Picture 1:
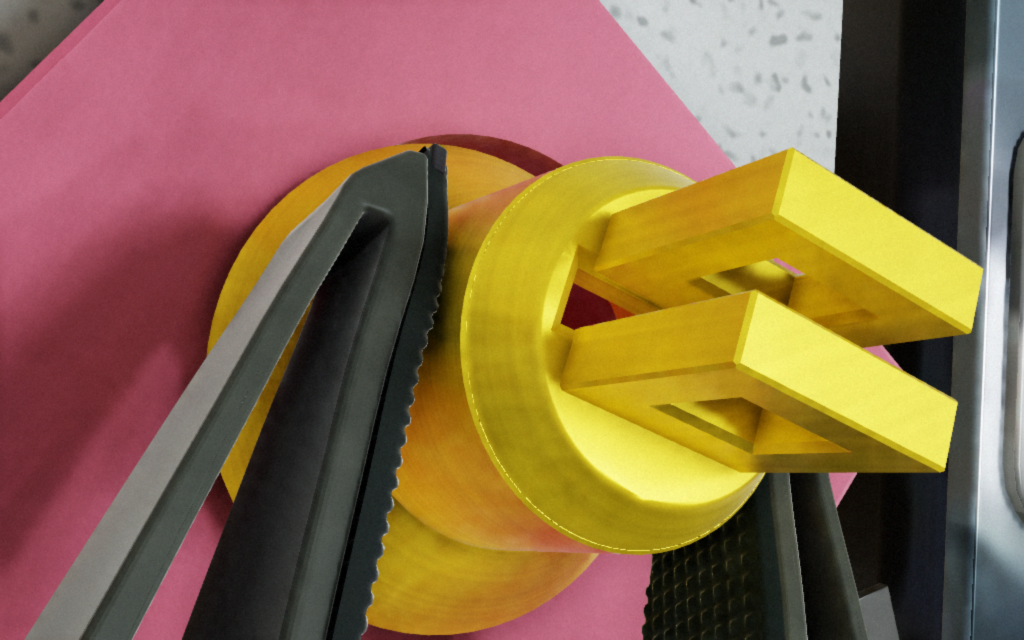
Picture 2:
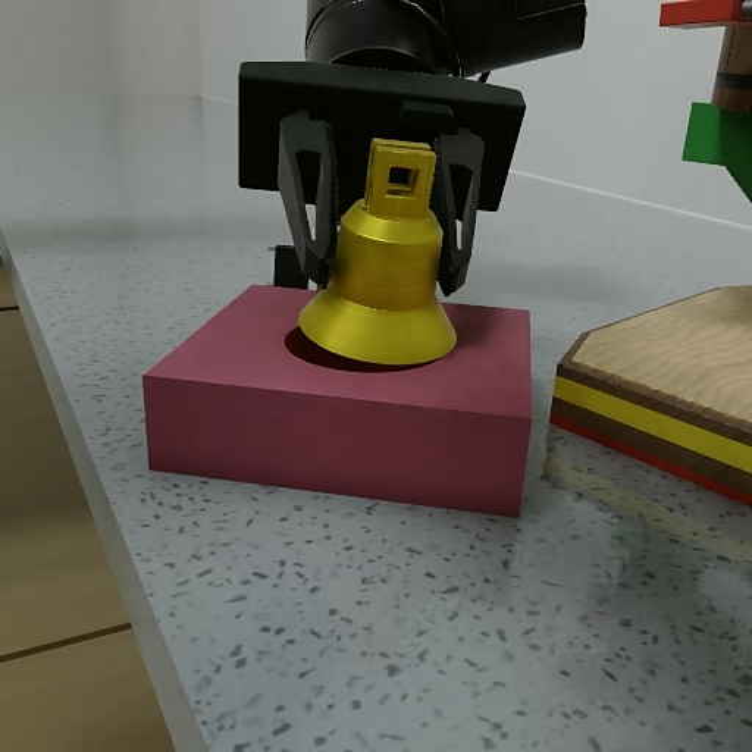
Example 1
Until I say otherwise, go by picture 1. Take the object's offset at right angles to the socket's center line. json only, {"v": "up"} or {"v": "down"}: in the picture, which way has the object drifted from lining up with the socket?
{"v": "down"}
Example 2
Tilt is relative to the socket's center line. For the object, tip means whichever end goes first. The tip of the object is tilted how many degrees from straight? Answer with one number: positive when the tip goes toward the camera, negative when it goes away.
-1.9°
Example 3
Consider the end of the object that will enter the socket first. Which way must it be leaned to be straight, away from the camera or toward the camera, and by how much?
Toward the camera, 1.9°
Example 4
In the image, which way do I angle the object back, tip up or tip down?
Tip up
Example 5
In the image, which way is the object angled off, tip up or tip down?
Tip down
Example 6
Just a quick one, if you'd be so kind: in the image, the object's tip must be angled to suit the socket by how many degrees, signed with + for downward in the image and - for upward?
-7.9°
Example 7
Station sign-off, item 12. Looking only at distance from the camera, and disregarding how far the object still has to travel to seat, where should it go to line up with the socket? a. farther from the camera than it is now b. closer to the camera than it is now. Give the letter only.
a
